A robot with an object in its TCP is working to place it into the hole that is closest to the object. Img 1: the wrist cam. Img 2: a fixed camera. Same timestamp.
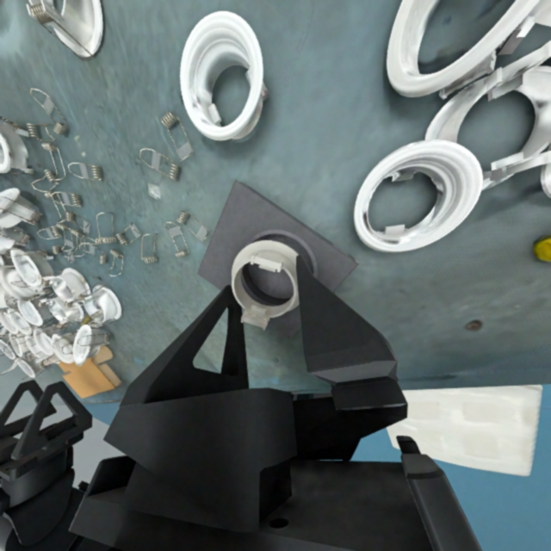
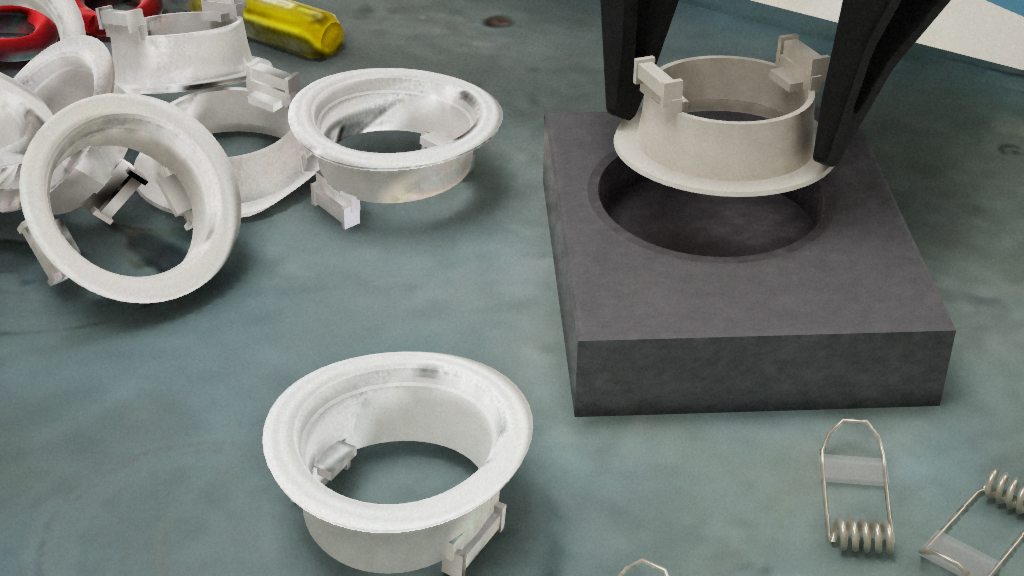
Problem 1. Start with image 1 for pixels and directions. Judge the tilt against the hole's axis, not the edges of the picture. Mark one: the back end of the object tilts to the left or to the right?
right
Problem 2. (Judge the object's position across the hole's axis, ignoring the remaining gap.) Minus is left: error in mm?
-1.4 mm
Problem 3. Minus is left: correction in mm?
1.4 mm
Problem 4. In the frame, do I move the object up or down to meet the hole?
up
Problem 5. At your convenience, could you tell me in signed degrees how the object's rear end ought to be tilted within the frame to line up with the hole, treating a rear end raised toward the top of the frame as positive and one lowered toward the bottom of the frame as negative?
+3°
